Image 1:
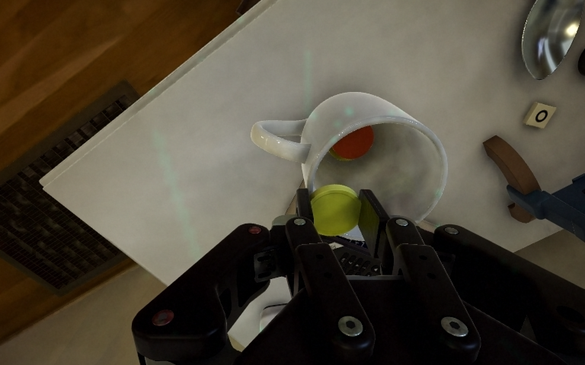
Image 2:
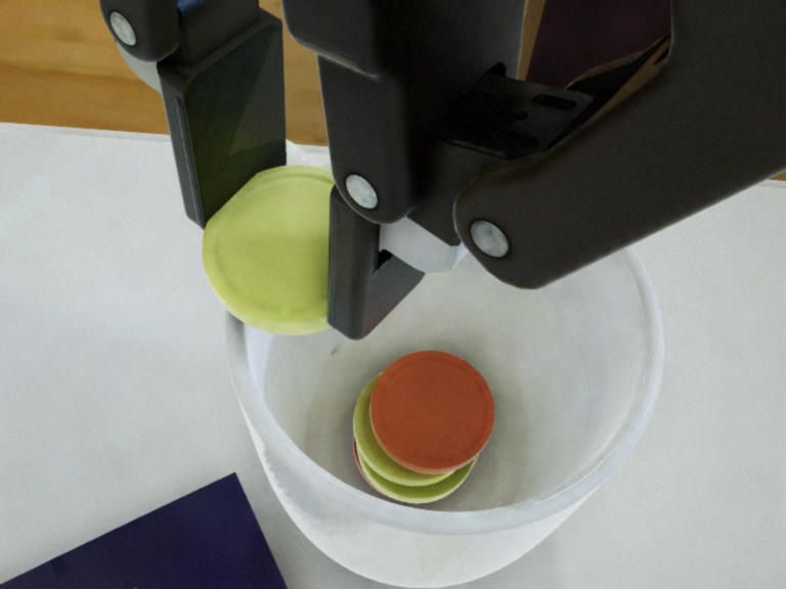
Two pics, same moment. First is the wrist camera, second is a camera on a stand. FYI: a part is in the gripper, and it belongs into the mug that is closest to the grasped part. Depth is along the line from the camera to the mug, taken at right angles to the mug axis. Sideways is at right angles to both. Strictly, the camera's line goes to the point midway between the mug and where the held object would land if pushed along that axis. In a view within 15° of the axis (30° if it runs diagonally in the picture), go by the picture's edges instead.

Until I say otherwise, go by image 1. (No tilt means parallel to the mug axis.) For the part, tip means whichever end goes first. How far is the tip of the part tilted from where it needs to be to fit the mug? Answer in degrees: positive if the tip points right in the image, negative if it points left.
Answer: +2.7°
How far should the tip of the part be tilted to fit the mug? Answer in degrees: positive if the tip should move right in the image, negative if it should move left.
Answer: -2.7°
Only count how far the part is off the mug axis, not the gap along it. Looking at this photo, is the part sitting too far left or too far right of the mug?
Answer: It's sitting too far left.
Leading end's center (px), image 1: (332, 208)
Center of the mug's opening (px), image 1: (377, 186)
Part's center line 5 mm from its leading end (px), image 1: (333, 213)
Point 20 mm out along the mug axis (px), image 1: (389, 204)
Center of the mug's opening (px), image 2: (445, 309)
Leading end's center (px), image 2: (297, 254)
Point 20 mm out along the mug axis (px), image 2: (458, 254)
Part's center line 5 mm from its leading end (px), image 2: (294, 241)
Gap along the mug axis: 5.5 mm
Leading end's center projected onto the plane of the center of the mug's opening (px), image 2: (298, 269)
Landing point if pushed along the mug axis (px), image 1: (330, 203)
